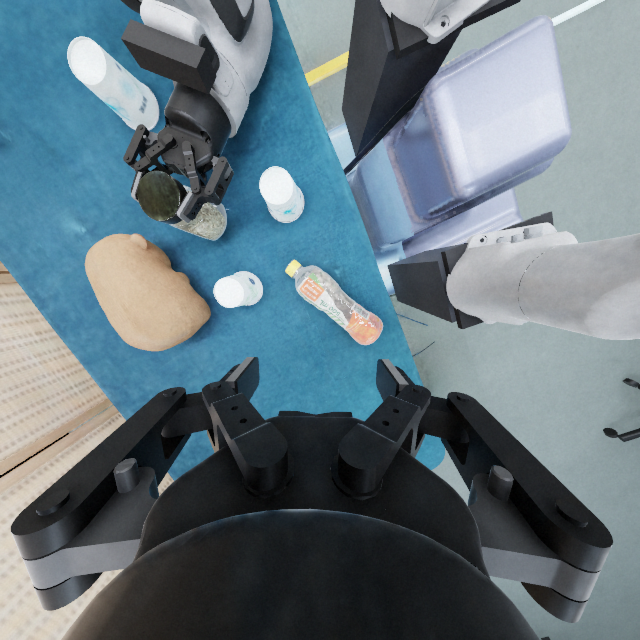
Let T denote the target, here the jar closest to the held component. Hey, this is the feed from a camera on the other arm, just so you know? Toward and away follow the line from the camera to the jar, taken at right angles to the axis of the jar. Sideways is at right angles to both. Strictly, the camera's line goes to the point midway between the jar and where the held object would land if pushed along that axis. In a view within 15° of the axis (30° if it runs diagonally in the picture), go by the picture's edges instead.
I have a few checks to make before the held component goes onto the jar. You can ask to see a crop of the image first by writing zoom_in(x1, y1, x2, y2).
zoom_in(120, 170, 220, 270)
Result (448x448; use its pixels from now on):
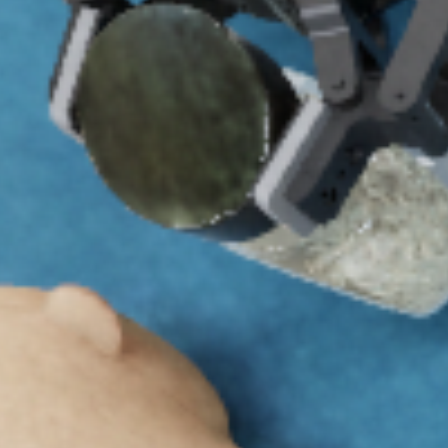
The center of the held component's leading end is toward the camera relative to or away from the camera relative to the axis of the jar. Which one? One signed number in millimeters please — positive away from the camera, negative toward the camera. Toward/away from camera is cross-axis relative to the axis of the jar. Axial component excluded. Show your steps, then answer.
Leading end at (217, 139), jar at (249, 161)
Gap along the axis ≈ 9.3 mm
Pushed straight on, it lands at (237, 148)
Its miss has a component of 15.1 px away from the camera
Scale that way ≈ 3.16 px/mm
Offset = 15.1 / 3.16 = 4.8 mm
Answer: +4.8
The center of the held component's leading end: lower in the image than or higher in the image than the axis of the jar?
higher
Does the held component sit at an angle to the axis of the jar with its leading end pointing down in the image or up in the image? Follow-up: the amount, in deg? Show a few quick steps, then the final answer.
Leading end at (217, 139)
10 mm back along its center line: (192, 127)
If it were straight, that would be at (194, 128)
The difference has a component of 0.2 px up in the image
At about 3.28 px/mm, that's 0.2 / 3.28 = 0.1 mm
Its back end leans asin(0.1 / 10) = 1° that way, so its leading end points down in the image
Answer: down, 1°
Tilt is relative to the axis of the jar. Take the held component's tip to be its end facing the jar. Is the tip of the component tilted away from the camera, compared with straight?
No
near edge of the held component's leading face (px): (306, 179)
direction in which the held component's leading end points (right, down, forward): [0.09, -0.19, 0.98]
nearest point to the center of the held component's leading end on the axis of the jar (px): (230, 153)
